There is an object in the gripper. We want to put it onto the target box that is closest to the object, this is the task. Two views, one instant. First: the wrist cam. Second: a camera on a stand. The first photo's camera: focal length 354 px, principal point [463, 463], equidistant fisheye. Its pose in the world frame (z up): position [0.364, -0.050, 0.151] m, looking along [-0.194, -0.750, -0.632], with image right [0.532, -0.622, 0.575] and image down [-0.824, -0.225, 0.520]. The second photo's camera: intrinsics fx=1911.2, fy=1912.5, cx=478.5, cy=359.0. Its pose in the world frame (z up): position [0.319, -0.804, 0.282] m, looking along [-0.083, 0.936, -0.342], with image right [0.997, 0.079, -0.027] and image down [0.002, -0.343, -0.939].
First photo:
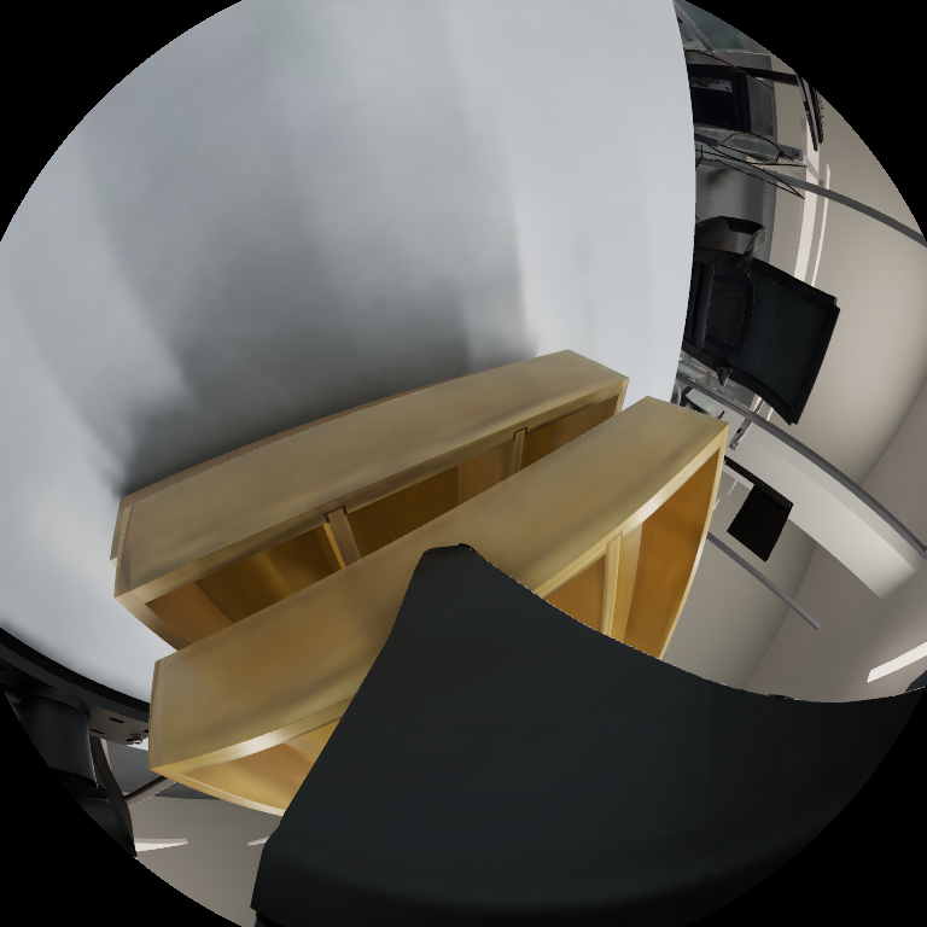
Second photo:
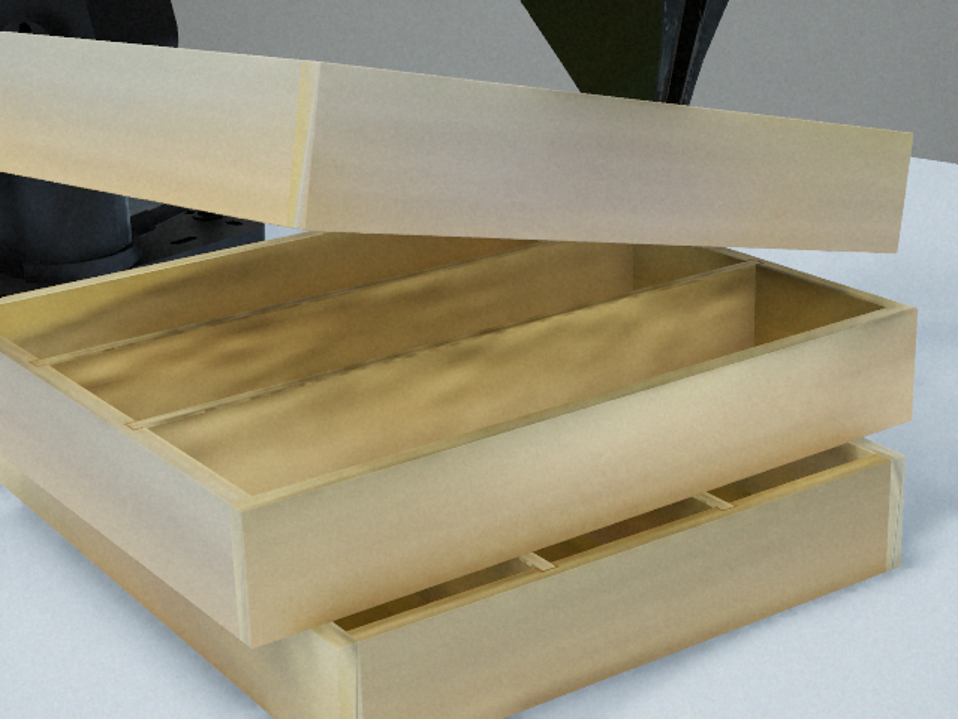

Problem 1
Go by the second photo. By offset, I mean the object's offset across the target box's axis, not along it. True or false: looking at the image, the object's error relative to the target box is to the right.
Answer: False

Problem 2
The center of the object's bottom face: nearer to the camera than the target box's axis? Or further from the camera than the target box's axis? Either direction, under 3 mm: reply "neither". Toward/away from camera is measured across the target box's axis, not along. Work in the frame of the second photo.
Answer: nearer

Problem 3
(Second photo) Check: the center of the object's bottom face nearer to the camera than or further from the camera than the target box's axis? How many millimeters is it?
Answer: nearer, 10.6 mm

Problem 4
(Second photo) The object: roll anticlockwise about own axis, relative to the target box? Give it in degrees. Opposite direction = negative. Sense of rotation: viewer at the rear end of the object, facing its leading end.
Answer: +8

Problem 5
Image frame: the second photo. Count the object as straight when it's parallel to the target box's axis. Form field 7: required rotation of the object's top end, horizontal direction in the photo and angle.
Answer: Left, 8°

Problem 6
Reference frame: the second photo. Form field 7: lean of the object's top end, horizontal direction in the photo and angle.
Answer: Right, 8°

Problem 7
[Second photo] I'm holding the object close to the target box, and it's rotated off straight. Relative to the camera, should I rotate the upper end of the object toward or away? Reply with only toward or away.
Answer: toward

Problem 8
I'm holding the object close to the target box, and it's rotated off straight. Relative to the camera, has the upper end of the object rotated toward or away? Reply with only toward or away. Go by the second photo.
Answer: away
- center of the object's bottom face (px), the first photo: [499, 684]
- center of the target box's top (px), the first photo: [448, 632]
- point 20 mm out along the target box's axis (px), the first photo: [469, 659]
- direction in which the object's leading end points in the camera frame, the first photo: [-0.48, -0.36, 0.80]
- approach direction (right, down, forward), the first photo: [-0.57, -0.52, 0.63]
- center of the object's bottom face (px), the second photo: [400, 202]
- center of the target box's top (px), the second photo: [418, 309]
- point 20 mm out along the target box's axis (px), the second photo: [415, 251]
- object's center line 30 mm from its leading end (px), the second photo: [410, 108]
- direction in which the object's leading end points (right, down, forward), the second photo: [-0.11, 0.99, 0.13]
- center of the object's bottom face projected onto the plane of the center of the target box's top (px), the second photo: [405, 319]
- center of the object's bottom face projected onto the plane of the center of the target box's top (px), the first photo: [458, 633]

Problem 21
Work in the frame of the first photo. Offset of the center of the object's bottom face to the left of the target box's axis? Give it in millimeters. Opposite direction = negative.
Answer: -4.2

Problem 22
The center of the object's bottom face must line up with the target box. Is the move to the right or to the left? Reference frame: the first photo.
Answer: left
